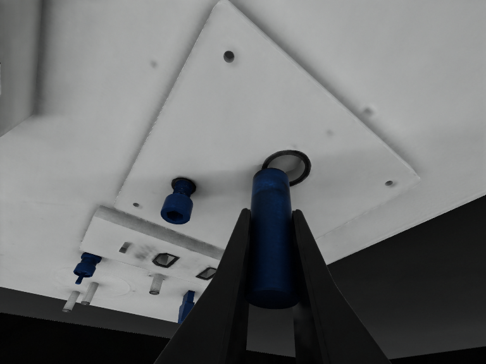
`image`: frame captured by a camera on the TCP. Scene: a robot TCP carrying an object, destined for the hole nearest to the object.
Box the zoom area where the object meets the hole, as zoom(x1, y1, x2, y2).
zoom(160, 100, 370, 310)
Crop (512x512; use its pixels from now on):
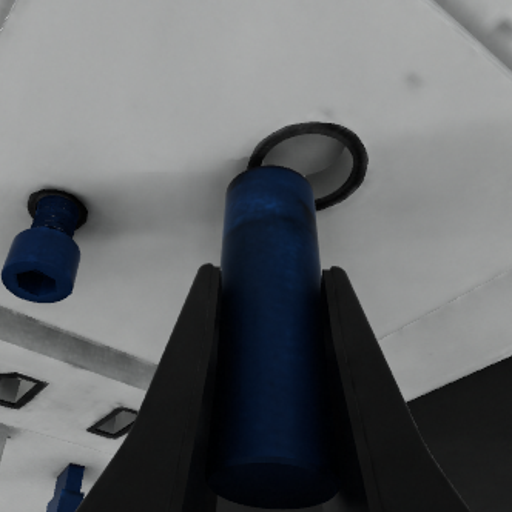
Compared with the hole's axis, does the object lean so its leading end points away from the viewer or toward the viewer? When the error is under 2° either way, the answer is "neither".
neither
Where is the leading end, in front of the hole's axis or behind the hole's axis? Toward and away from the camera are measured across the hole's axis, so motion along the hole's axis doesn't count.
behind
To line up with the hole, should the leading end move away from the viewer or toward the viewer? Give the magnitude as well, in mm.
toward, 1 mm
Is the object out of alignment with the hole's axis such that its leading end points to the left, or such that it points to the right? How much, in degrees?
right, 3.2°
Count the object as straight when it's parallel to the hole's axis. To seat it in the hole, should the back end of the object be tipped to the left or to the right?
right
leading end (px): [269, 196]
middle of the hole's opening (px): [306, 170]
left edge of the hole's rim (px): [260, 177]
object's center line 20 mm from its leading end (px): [269, 284]
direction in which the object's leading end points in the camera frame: [0.08, -0.69, 0.72]
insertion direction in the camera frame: [0.03, -0.70, 0.72]
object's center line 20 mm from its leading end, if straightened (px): [277, 285]
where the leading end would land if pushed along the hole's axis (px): [267, 180]
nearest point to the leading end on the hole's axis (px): [309, 187]
